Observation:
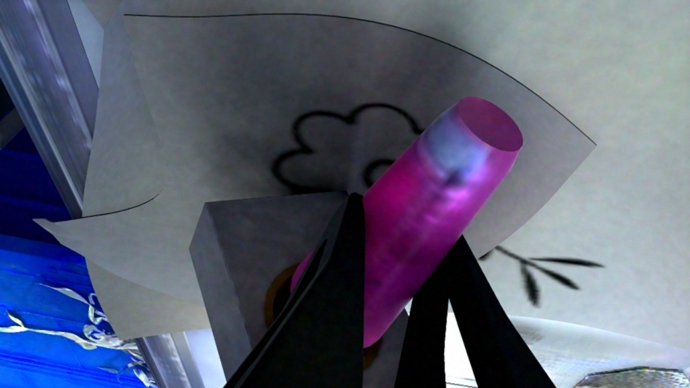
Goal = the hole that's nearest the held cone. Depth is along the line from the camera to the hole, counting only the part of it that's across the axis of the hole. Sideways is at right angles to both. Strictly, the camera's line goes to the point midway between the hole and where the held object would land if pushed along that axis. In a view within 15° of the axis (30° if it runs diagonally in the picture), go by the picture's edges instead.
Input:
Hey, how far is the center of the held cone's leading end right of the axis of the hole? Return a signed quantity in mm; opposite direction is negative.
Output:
0.2

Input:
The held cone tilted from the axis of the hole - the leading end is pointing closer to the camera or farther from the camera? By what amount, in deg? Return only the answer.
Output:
0°

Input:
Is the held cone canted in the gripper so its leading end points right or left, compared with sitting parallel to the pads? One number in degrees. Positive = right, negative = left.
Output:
2

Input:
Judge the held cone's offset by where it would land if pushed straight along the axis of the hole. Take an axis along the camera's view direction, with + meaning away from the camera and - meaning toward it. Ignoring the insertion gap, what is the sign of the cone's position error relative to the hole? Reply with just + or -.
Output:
+

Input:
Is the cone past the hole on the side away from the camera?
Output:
Yes

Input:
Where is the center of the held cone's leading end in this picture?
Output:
x=341, y=298

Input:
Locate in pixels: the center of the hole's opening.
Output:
x=325, y=316

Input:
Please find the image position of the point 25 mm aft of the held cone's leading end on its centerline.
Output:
x=374, y=260

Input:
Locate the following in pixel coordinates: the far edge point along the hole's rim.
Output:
x=353, y=283

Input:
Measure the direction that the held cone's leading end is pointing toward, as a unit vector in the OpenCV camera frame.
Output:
[-0.40, 0.61, 0.69]

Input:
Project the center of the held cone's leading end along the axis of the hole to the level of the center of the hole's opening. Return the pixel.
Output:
x=330, y=311
